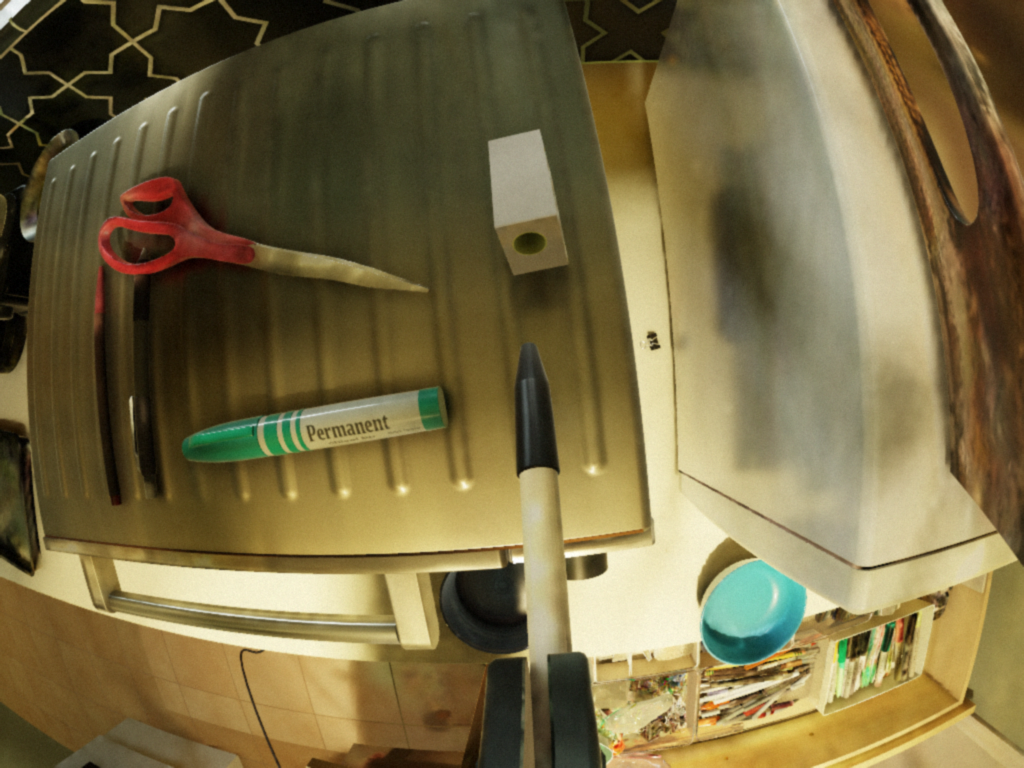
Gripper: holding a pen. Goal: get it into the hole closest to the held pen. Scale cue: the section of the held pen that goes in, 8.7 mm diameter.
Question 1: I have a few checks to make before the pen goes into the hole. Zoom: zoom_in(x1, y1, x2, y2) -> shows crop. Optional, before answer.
zoom_in(350, 100, 740, 490)
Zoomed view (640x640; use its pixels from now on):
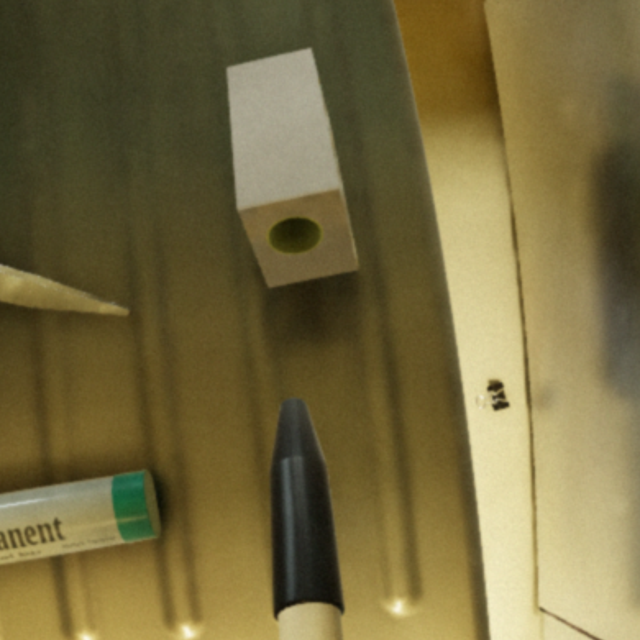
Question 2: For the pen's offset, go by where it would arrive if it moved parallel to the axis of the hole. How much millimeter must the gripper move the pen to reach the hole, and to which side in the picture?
3.5 mm to the right
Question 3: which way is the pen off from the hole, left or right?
left
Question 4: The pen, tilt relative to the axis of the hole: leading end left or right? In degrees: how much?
Right, 0.9°
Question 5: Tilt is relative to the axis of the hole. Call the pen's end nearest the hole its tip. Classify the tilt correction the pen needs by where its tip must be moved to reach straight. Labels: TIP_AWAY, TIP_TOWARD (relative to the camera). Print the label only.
TIP_TOWARD
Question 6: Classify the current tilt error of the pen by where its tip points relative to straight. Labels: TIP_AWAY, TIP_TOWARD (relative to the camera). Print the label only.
TIP_AWAY
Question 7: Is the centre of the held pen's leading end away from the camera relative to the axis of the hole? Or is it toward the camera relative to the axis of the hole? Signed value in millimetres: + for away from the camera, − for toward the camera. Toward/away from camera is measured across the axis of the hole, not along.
-5.1
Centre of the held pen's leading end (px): [293, 404]
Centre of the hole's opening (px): [295, 235]
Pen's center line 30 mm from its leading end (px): [307, 588]
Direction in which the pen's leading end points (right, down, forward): [-0.04, -0.83, 0.55]
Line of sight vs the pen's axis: 52.1°
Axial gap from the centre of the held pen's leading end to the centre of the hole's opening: 38.7 mm
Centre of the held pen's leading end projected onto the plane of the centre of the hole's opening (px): [273, 218]
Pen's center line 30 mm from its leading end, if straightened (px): [312, 598]
